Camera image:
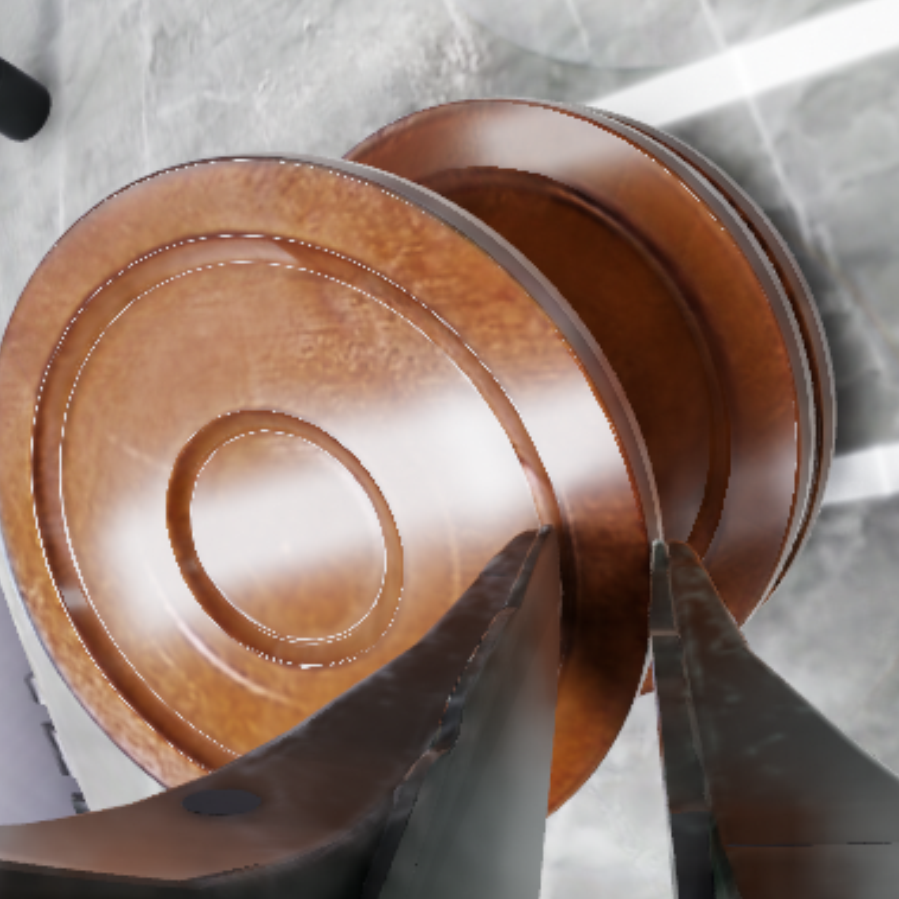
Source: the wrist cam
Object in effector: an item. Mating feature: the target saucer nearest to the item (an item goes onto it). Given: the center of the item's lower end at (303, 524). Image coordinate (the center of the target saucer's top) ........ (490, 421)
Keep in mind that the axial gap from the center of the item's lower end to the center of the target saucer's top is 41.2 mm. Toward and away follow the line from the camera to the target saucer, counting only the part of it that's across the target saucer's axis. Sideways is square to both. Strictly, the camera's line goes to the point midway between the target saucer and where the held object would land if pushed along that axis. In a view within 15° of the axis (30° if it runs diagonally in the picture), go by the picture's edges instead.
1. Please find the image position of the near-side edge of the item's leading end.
(615, 368)
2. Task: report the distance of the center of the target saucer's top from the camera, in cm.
19.5 cm
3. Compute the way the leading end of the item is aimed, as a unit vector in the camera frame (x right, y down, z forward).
[0.21, -0.19, 0.96]
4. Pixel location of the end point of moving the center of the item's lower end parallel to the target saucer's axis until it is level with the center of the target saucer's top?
(452, 453)
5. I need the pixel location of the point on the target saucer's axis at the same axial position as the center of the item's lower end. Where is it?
(342, 490)
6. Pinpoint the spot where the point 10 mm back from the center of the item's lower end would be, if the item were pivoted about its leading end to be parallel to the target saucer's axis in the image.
(259, 545)
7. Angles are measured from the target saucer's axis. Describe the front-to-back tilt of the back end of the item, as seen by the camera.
Leaning toward the camera
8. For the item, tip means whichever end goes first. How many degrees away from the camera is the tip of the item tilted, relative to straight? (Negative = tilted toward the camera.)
11°
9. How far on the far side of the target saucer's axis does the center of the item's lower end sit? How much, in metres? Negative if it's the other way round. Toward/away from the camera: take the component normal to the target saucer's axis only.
0.0107
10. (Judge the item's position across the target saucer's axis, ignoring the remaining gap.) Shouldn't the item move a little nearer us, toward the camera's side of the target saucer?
Yes
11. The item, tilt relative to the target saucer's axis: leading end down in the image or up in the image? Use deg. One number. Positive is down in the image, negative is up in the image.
-6
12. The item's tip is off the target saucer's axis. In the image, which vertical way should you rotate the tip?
Down
